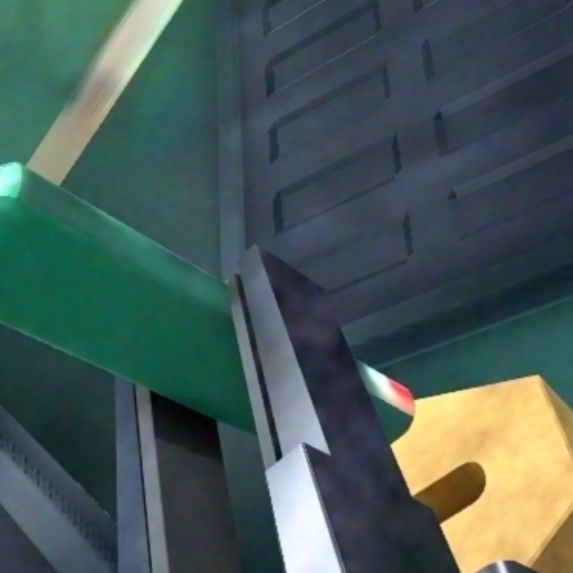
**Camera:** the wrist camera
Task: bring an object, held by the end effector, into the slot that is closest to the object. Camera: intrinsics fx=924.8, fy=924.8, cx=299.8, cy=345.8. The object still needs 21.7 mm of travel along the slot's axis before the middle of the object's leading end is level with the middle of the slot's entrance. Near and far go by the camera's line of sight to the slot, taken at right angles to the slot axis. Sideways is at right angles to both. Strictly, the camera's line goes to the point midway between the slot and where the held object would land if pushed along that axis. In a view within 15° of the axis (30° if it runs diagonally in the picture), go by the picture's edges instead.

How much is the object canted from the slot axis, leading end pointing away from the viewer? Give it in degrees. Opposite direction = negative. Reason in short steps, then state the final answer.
If it were straight, the object would be seen about 55° from end-on
It's seen about 44° from end-on
Its tail end leans 55 - 44 = 11° toward the viewer, so its leading end points away from the viewer
=> 11

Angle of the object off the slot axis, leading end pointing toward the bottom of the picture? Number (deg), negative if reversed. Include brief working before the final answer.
Leading end at (375, 433)
50 mm back along its center line: (166, 326)
If it were straight, that would be at (178, 260)
The difference has a component of 56.4 px toward the bottom of the picture
At about 6.51 px/mm, that's 56.4 / 6.51 = 8.7 mm
Its tail end leans asin(8.7 / 50) = 10° that way, so its leading end points toward the top of the picture
=> -10

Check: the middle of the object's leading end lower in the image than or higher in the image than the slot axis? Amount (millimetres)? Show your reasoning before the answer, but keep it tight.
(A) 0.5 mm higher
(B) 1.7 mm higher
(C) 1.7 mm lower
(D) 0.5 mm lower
Leading end at (375, 433), slot at (439, 501)
Gap along the axis ≈ 21.7 mm
Pushed straight in, it lands at (444, 494)
Its miss has a component of 8.6 px toward the top of the picture
Scale that way ≈ 5.15 px/mm
Offset = 8.6 / 5.15 = 1.7 mm
=> B

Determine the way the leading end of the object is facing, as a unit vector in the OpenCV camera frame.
[0.67, 0.38, 0.64]

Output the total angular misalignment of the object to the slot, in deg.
16°
